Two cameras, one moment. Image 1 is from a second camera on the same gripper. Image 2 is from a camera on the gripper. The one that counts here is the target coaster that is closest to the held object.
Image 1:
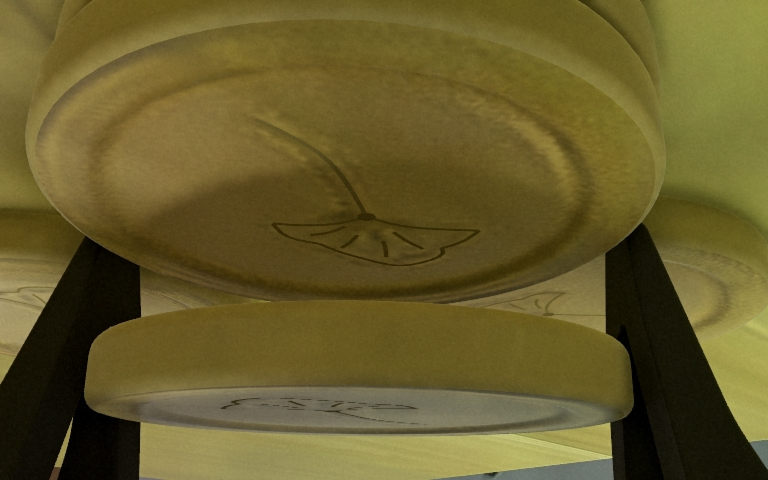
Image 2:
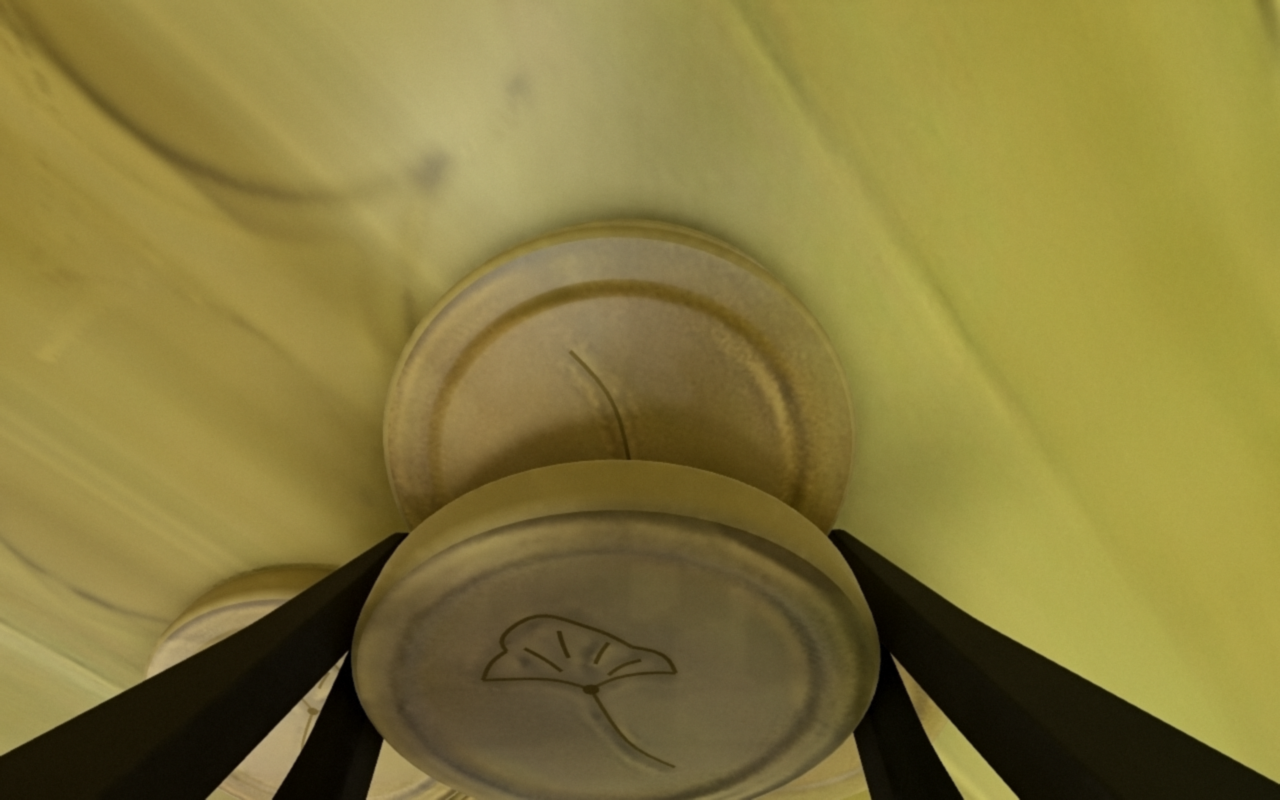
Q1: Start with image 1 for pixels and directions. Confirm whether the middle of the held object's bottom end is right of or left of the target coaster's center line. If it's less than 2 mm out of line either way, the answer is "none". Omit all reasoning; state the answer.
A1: right

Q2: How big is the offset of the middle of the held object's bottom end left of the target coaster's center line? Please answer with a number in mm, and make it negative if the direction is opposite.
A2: -2.5

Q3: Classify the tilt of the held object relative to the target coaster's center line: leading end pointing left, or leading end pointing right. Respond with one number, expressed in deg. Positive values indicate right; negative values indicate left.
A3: -0.6

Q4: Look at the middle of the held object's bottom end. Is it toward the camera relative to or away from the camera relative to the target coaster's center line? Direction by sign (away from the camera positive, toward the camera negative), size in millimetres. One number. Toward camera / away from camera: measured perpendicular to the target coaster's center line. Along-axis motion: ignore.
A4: 26.1

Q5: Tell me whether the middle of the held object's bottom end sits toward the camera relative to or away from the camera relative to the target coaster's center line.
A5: away

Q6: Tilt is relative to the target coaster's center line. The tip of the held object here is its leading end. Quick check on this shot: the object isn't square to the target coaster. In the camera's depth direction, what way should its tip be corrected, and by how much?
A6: Away from the camera, 6.3°

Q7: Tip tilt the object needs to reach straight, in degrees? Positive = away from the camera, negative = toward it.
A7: +6.3°
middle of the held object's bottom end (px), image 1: (362, 357)
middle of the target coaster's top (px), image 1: (349, 212)
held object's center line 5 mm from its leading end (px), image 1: (361, 390)
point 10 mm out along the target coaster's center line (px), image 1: (346, 283)
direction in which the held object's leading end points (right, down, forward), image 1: [0.01, -0.95, 0.30]
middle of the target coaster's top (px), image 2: (622, 473)
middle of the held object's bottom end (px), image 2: (619, 648)
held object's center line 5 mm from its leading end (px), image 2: (618, 676)
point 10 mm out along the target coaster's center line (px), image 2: (621, 508)
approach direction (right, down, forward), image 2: [-0.02, -0.40, 0.91]
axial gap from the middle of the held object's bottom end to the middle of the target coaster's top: 12.2 mm
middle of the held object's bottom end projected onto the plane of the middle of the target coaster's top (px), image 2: (620, 595)
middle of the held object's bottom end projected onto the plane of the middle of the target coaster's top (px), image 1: (364, 283)
